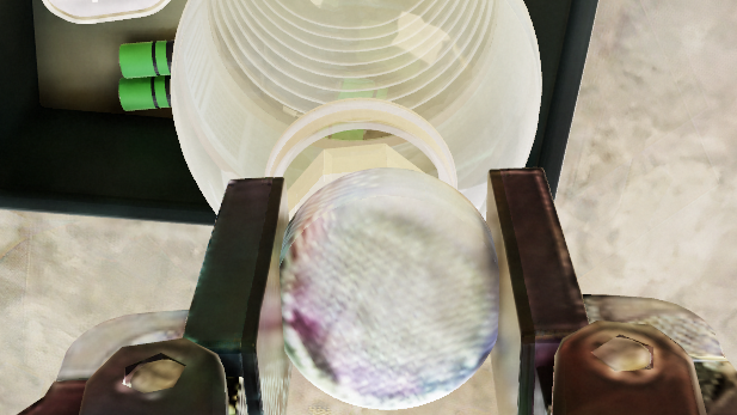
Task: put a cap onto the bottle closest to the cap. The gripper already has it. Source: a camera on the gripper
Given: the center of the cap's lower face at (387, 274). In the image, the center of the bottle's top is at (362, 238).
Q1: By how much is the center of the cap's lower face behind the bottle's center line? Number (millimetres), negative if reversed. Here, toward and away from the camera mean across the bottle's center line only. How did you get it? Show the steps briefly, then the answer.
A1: Leading end at (387, 274), bottle at (362, 238)
Gap along the axis ≈ 14.7 mm
Pushed straight on, it lands at (383, 215)
Its miss has a component of 22.1 px toward the viewer
Scale that way ≈ 6.56 px/mm
Offset = 22.1 / 6.56 = 3.4 mm
Answer: -3.4
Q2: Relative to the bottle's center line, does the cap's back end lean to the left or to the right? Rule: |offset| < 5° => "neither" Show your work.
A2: Leading end at (387, 274)
10 mm back along its center line: (388, 306)
If it were straight, that would be at (391, 321)
The difference has a component of 2.0 px to the left
At about 8.95 px/mm, that's 2.0 / 8.95 = 0.2 mm
Its back end leans asin(0.2 / 10) = 1° that way, so its leading end points to the right
Answer: neither
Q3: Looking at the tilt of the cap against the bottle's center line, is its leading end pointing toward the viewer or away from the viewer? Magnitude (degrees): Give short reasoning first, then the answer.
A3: Leading end at (387, 274)
10 mm back along its center line: (388, 306)
If it were straight, that would be at (391, 321)
The difference has a component of 13.7 px toward the viewer
At about 7.45 px/mm, that's 13.7 / 7.45 = 1.8 mm
Its back end leans asin(1.8 / 10) = 10° that way, so its leading end points away from the viewer
Answer: away, 10°
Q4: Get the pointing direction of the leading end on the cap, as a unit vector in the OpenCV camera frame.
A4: [-0.01, -0.32, 0.95]
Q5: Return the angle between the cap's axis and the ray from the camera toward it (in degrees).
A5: 21°
